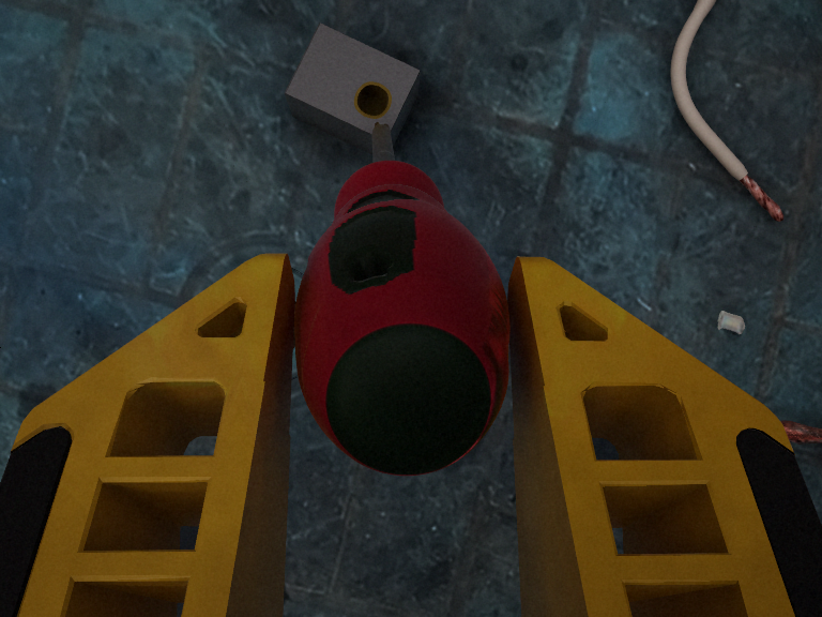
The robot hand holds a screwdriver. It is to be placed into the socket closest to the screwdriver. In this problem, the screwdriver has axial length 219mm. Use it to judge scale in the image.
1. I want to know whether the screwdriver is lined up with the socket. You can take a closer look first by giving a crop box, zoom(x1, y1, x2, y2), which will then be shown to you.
zoom(270, 50, 430, 210)
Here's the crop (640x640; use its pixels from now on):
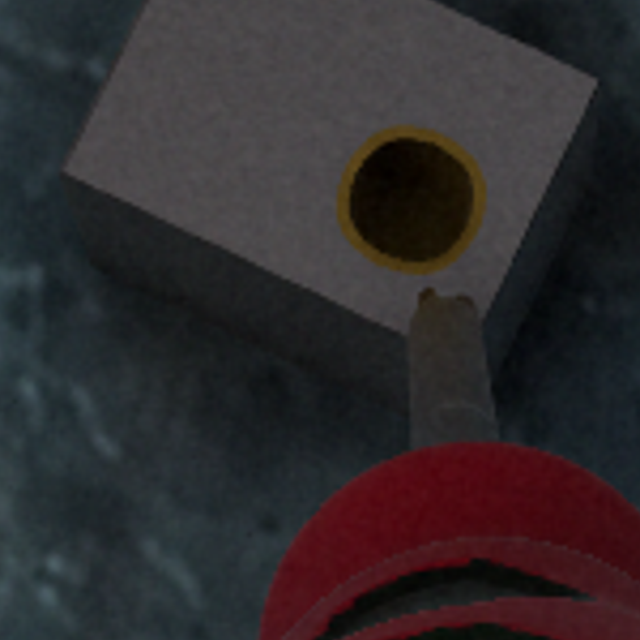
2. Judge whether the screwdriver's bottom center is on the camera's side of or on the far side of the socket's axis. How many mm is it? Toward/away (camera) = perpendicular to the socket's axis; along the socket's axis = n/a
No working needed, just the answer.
9.7 mm to the camera's side
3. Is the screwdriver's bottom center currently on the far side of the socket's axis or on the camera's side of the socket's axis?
Camera's side
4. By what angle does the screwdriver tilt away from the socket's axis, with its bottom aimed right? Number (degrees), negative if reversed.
0
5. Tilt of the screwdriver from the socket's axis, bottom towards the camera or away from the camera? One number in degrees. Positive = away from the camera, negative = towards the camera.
+23
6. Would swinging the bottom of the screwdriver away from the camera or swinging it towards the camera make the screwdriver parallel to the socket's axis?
Towards
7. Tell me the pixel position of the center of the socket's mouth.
(411, 200)
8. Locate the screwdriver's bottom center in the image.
(441, 309)
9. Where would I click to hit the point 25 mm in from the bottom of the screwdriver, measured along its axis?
(446, 355)
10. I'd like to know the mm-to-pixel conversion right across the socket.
12.0
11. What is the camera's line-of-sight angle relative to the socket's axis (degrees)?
16
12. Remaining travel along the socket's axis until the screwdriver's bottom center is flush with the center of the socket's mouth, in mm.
1.7 mm
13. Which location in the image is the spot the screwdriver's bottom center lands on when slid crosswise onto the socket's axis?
(411, 194)
